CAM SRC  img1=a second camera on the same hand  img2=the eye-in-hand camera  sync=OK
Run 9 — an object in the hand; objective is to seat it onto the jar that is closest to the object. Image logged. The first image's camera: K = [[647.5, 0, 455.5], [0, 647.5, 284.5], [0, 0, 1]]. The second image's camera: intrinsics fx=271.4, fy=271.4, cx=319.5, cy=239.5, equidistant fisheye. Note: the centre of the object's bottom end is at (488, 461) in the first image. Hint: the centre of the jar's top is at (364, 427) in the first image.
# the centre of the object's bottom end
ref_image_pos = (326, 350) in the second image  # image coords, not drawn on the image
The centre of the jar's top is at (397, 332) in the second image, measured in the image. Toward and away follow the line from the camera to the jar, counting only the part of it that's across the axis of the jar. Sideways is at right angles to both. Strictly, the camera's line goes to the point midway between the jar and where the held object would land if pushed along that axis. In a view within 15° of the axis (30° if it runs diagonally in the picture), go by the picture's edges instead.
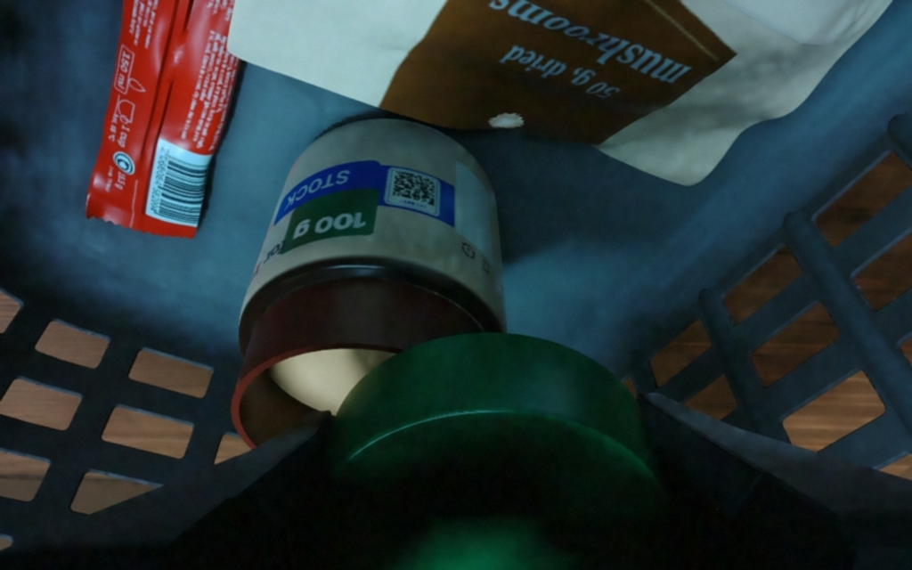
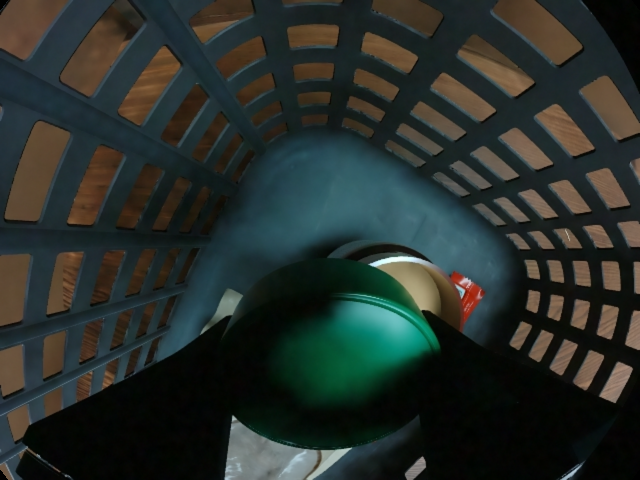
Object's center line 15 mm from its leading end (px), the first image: (489, 520)
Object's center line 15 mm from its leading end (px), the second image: (328, 381)
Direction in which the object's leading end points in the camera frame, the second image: [-0.01, -0.27, 0.96]
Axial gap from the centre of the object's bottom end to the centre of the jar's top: 10 mm
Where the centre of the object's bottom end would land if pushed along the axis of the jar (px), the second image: (325, 338)
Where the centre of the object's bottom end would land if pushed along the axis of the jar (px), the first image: (487, 420)
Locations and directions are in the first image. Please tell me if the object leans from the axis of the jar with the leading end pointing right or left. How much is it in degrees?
2° right
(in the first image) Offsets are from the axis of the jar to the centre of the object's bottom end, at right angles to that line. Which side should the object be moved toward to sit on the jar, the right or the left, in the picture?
left
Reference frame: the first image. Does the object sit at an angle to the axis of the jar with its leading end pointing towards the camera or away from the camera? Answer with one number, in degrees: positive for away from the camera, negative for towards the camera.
+13
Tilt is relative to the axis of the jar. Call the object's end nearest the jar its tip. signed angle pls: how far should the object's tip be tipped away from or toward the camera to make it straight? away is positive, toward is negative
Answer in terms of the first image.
-13°
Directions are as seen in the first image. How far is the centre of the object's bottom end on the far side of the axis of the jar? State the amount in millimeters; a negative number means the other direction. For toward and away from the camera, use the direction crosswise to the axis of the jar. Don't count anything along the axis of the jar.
-5
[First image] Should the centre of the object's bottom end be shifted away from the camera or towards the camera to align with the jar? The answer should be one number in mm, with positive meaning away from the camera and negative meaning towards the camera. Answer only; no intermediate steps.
+5
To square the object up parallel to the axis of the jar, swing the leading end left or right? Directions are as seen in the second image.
Left
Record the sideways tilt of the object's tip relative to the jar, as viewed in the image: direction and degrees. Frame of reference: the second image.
Right, 5°
